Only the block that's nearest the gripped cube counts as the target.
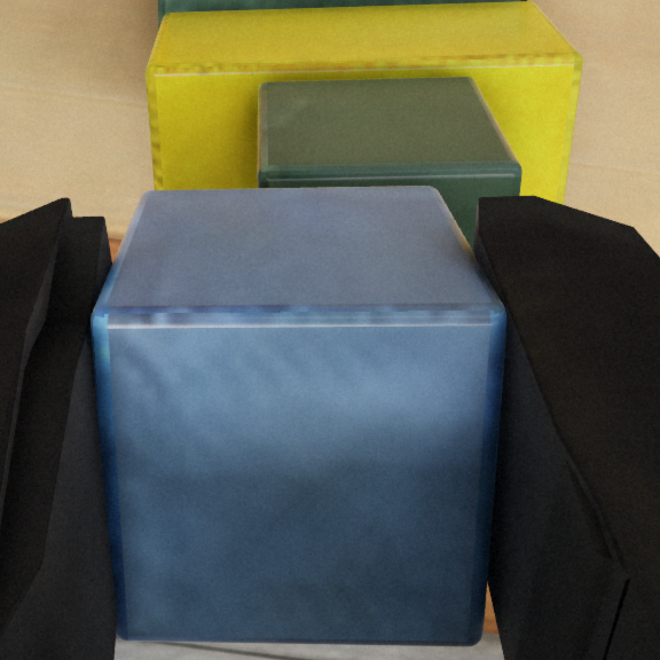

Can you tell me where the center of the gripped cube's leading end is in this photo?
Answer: (288, 318)
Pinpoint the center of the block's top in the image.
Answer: (385, 282)
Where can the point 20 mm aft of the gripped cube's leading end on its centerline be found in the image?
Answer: (294, 419)
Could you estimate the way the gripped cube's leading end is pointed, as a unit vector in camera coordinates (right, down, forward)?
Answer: [0.05, -0.31, 0.95]
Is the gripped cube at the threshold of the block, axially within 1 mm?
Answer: No
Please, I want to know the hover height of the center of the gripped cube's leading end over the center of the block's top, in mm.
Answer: 14 mm
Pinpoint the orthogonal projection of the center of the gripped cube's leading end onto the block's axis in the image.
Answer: (400, 353)
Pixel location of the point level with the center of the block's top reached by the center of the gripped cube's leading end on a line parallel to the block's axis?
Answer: (285, 250)
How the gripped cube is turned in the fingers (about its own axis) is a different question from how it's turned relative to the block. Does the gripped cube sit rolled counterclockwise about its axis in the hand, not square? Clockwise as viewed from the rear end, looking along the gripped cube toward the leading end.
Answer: No
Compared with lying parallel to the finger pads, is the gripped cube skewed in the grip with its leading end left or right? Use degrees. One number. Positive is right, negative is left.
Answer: 0
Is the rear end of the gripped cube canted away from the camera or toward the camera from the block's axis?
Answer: Toward
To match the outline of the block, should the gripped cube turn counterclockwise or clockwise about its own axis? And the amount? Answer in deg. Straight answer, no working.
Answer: Counterclockwise, 1 degree
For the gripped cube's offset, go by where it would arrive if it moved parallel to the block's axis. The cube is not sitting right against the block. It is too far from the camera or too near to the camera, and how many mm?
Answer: Too near to the camera, by 6 mm.
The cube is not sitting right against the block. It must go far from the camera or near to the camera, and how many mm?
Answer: Far from the camera, by 6 mm.
